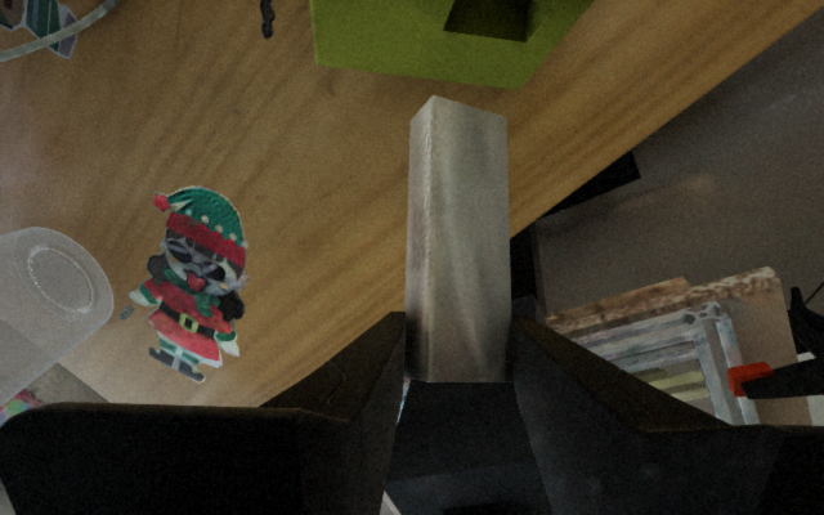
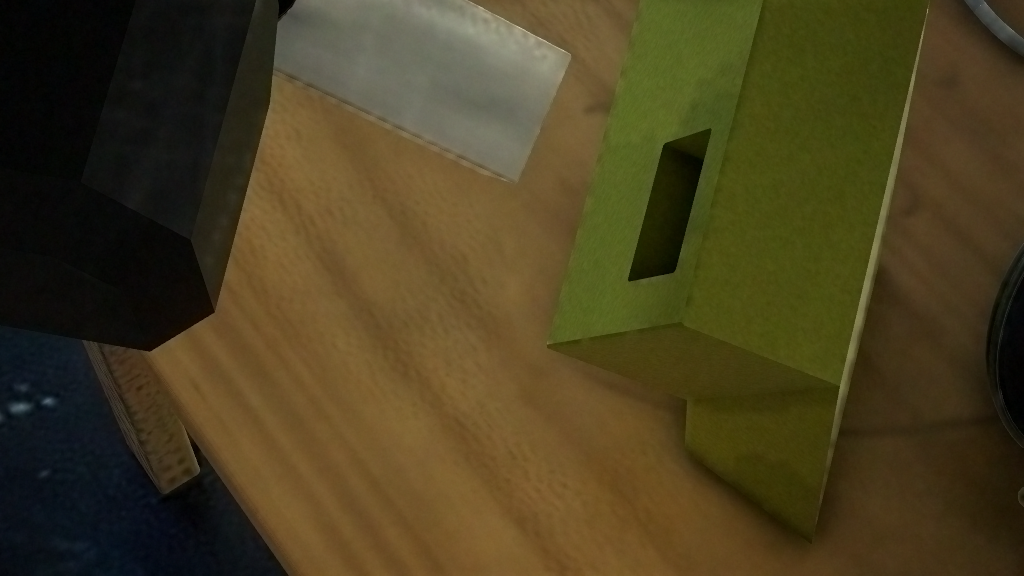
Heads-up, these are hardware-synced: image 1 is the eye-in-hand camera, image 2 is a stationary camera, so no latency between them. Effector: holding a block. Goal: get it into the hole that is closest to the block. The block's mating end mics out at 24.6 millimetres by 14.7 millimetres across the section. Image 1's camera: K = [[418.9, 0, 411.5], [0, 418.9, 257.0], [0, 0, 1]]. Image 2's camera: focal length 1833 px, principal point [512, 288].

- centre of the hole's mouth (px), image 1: [495, 18]
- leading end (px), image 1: [458, 118]
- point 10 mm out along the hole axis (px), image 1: [495, 50]
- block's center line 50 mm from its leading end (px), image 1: [457, 285]
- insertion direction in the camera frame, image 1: [0.03, -0.99, 0.12]
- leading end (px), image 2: [527, 116]
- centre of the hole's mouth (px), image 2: [669, 205]
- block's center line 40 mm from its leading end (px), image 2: [332, 19]
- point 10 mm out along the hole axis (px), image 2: [621, 185]
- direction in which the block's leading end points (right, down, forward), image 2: [0.81, 0.36, 0.46]
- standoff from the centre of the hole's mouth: 27 mm
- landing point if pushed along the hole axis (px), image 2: [656, 170]
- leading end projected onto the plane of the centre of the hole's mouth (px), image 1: [459, 33]

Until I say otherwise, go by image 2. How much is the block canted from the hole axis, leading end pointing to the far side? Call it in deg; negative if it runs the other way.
5.5

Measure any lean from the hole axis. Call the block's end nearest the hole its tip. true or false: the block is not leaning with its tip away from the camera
false

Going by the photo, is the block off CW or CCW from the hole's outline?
It's off 14.4° CW.

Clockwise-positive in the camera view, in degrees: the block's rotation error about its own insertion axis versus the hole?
14.4°

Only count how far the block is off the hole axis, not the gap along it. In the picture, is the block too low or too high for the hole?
It's too high in the picture.

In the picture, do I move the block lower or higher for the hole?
Move it lower in the picture.

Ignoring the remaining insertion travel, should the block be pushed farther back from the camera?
No.

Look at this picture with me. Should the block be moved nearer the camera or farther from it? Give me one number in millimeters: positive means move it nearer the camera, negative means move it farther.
+11 mm

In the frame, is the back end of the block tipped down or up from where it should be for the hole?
up

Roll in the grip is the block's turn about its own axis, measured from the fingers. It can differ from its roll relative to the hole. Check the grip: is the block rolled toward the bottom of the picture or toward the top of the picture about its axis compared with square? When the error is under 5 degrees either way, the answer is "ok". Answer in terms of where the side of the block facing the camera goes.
down

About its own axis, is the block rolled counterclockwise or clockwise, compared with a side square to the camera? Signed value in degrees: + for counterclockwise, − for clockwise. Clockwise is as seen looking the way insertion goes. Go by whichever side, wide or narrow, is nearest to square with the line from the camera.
6.8

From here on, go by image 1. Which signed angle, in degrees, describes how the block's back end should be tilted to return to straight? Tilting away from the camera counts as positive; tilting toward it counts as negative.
+6.2°

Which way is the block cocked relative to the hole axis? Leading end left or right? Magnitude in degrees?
left, 1.0 degrees

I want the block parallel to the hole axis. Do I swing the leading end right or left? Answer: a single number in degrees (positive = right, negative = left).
1.0
